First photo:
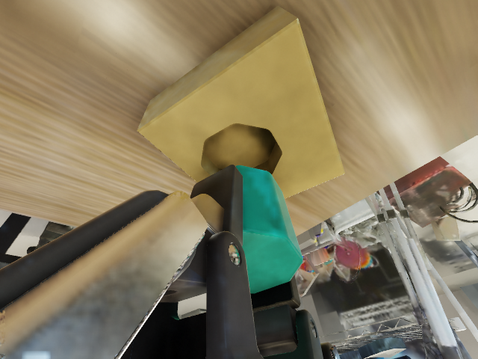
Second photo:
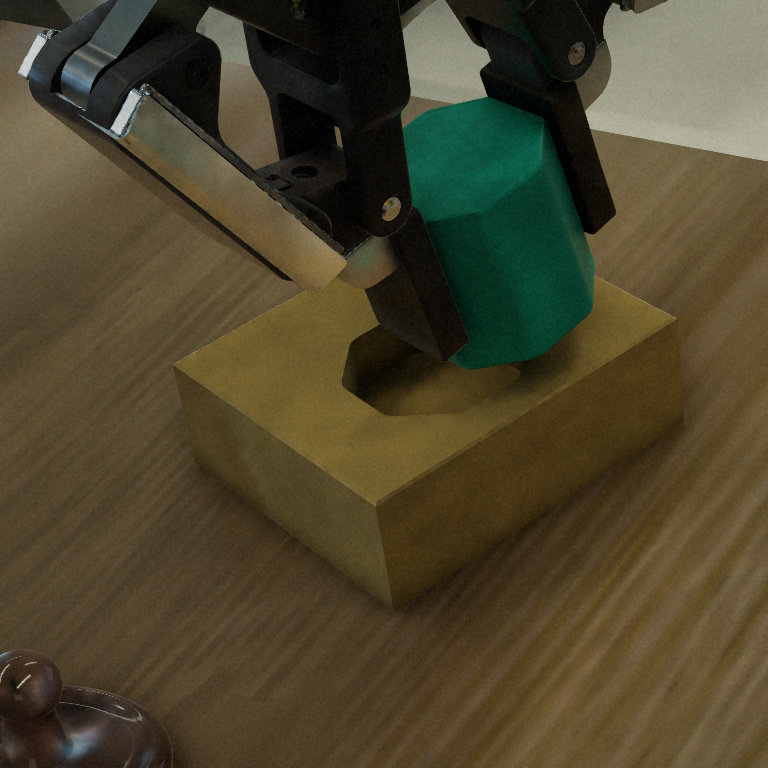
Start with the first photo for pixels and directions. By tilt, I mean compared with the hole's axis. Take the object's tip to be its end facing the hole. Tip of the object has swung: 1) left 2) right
2
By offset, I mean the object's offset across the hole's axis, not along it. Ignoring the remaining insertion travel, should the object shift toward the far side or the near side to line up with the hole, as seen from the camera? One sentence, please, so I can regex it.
It should shift toward the near side.
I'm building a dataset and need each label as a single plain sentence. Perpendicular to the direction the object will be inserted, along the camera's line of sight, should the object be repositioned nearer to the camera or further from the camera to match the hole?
It should be repositioned nearer to the camera.
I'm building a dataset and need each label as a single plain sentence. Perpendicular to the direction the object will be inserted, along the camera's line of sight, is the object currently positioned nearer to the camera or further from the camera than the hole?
It is positioned further from the camera.
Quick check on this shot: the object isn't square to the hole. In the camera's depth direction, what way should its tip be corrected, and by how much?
Toward the camera, 12°
